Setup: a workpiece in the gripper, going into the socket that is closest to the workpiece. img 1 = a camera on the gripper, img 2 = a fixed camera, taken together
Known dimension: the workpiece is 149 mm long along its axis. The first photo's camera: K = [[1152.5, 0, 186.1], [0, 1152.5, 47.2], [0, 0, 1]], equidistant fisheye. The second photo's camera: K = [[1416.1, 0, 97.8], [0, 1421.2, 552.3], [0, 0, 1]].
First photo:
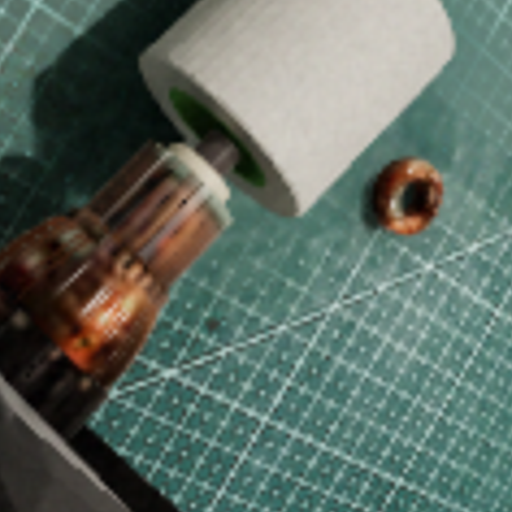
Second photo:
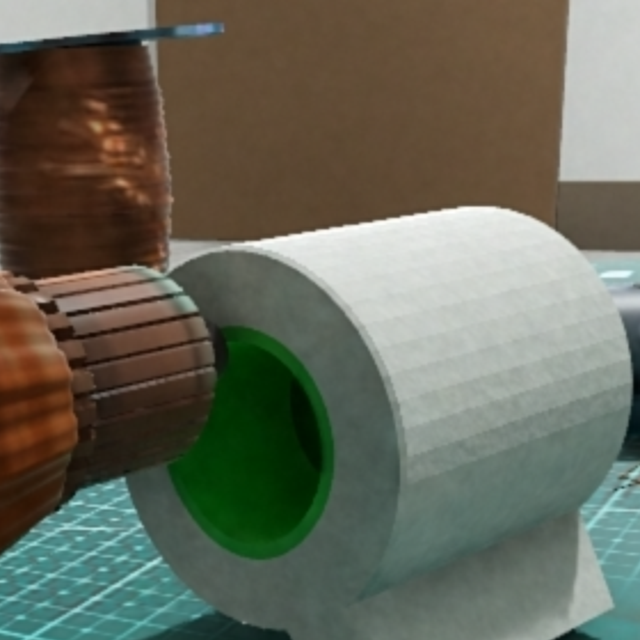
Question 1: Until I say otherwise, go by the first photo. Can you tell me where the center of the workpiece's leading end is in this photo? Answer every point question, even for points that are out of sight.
(226, 142)
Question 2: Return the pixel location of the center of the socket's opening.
(217, 138)
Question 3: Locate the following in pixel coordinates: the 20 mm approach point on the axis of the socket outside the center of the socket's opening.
(135, 217)
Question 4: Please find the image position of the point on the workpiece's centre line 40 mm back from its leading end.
(57, 316)
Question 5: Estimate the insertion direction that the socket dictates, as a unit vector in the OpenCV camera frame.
[0.70, -0.66, 0.26]
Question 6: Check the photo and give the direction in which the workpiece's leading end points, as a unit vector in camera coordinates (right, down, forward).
[0.69, -0.68, 0.24]
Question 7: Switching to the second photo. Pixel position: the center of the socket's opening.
(243, 445)
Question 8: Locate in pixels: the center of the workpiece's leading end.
(206, 350)
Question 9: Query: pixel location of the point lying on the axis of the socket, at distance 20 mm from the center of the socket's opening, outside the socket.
(96, 488)
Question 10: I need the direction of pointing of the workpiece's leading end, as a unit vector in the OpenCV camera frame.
[0.72, -0.25, 0.64]
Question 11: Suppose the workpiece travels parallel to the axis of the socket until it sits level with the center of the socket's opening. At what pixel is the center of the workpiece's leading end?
(216, 348)
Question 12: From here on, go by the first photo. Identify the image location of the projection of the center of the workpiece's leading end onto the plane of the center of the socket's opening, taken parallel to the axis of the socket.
(233, 136)
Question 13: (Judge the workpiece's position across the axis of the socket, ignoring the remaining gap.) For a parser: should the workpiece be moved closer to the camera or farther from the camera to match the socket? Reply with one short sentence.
It should be moved farther from the camera.
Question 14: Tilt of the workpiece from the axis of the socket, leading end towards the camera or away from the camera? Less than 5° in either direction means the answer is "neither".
neither
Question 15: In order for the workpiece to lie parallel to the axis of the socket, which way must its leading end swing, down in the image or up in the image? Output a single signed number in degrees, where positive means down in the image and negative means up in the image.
2
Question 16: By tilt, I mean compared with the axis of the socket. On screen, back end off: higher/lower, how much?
Lower, 2°
